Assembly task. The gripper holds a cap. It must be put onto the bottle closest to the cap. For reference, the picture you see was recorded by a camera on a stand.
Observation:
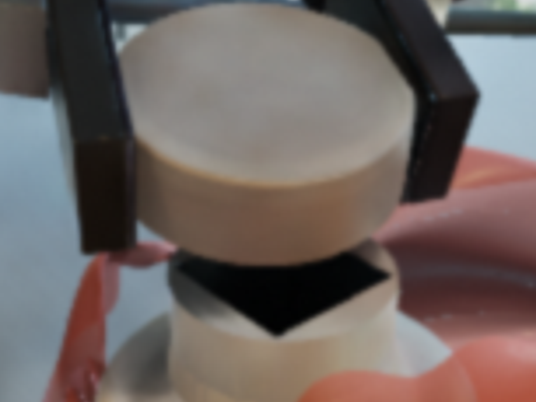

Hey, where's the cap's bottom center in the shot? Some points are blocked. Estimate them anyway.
(257, 160)
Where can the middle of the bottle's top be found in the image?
(282, 271)
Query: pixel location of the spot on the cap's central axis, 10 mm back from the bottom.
(261, 99)
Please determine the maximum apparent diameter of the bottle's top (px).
232 px
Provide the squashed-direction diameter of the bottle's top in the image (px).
127 px
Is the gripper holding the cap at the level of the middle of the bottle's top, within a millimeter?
no
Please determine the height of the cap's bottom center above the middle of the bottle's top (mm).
13 mm
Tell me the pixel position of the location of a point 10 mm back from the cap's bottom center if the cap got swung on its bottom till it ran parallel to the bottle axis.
(257, 90)
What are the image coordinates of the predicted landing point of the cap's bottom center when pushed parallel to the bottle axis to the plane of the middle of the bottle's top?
(259, 246)
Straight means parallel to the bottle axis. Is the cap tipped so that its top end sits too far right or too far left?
right
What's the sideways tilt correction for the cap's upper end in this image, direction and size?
Left, 2.5°
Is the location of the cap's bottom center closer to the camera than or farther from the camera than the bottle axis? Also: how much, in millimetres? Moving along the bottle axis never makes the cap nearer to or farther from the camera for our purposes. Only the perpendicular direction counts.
farther, 6 mm
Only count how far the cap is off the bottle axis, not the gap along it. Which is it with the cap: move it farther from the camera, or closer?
Move it closer to the camera, 6 mm.
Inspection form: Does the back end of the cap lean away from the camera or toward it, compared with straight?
The back end leans 12.2° toward the camera.
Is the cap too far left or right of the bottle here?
left
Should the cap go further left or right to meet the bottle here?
right
